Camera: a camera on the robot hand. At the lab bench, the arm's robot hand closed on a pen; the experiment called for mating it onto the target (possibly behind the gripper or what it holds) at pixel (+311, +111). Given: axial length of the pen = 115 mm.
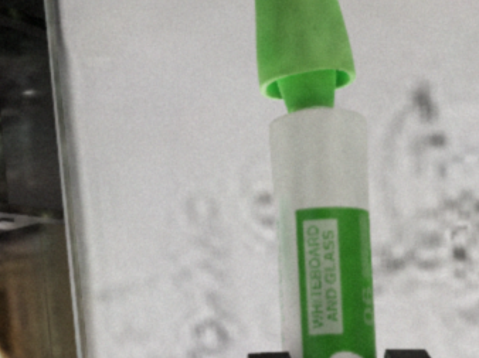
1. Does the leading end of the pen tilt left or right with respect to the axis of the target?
Right
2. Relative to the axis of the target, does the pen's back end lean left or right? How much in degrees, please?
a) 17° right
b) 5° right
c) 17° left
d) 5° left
d
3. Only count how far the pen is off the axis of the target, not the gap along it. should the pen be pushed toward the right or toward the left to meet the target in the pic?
toward the left
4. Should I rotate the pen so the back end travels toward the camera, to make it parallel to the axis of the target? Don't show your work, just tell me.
No
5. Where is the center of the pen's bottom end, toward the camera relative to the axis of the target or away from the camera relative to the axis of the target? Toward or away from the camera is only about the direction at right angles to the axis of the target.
Toward
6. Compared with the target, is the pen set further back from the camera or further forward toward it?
Further forward
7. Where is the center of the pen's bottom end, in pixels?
(317, 121)
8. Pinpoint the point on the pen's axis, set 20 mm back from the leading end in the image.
(322, 225)
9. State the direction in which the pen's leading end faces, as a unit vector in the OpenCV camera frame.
[-0.02, -0.99, 0.15]
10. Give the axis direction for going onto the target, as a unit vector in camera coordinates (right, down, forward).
[-0.11, -0.98, 0.14]
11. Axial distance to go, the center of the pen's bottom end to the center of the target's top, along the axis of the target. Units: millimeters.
2.8 mm
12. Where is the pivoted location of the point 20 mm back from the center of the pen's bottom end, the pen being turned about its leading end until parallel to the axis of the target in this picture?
(331, 224)
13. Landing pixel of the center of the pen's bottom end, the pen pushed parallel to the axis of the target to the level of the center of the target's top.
(315, 107)
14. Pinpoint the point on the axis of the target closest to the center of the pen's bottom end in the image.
(313, 125)
